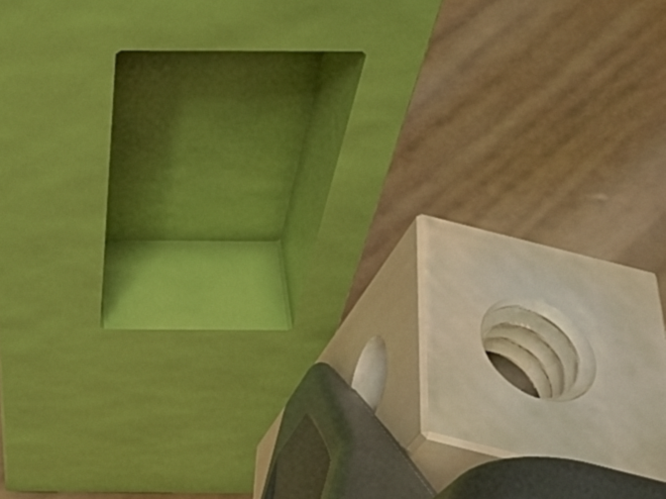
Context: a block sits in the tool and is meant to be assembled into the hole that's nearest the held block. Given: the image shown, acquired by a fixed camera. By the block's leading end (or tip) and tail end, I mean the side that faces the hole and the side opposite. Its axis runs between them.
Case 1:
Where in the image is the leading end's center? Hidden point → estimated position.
(430, 369)
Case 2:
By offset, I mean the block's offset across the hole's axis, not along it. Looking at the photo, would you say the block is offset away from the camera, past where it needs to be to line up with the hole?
Yes
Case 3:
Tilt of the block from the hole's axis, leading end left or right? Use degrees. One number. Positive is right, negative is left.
9
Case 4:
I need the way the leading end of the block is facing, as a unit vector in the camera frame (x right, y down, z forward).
[0.17, -0.76, 0.63]
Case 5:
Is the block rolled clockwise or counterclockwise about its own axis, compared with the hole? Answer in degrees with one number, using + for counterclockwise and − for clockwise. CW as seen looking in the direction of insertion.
-11
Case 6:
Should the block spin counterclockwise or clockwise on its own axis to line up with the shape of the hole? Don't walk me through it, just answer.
Counterclockwise
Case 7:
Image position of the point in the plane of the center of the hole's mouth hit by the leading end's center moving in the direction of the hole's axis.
(402, 240)
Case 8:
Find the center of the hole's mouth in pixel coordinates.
(215, 208)
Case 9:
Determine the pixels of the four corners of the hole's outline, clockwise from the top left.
(115, 50), (367, 51), (291, 330), (99, 329)
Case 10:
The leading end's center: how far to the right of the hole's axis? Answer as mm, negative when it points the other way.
25.4
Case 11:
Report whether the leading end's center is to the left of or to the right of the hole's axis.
Right
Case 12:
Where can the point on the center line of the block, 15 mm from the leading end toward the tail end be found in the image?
(432, 468)
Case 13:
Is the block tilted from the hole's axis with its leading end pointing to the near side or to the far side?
Far side
